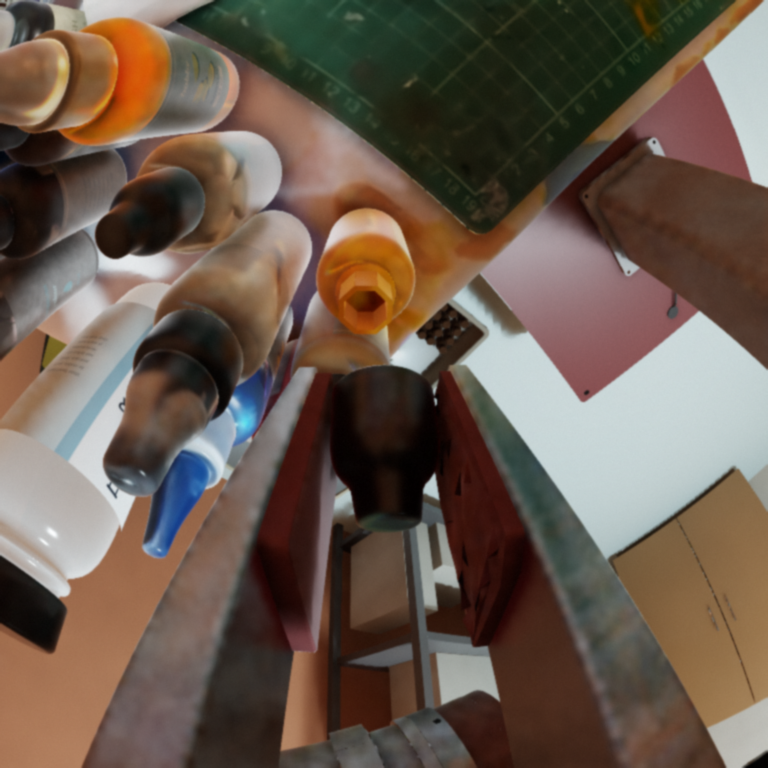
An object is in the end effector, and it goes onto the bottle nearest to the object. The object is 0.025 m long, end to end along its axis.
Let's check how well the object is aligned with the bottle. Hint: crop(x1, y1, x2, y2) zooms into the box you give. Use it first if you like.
crop(220, 210, 570, 560)
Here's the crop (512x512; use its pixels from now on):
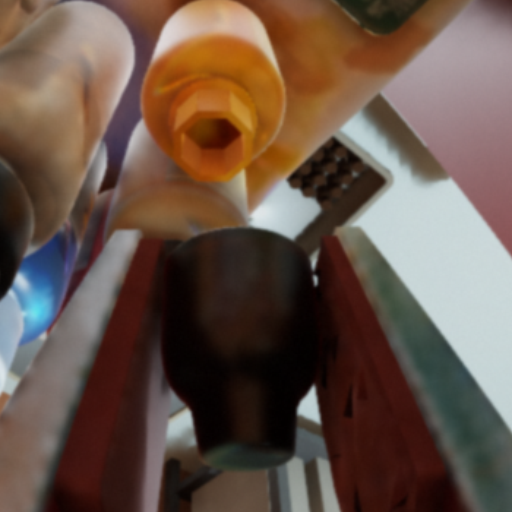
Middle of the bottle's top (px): (212, 147)
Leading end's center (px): (237, 273)
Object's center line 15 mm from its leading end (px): (241, 379)
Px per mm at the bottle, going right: 5.6
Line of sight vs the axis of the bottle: 26°
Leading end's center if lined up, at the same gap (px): (212, 265)
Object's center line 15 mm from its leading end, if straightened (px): (242, 359)
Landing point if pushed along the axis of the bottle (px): (230, 154)
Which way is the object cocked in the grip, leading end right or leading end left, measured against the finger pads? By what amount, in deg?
1° left
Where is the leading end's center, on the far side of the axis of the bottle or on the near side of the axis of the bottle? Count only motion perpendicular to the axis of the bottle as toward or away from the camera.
Far side
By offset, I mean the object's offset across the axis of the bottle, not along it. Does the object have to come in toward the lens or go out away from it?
in
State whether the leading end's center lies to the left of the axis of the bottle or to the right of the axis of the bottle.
Right
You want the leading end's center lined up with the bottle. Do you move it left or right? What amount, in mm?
3.2 mm left
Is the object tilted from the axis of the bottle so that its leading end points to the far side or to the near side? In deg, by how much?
15° to the near side
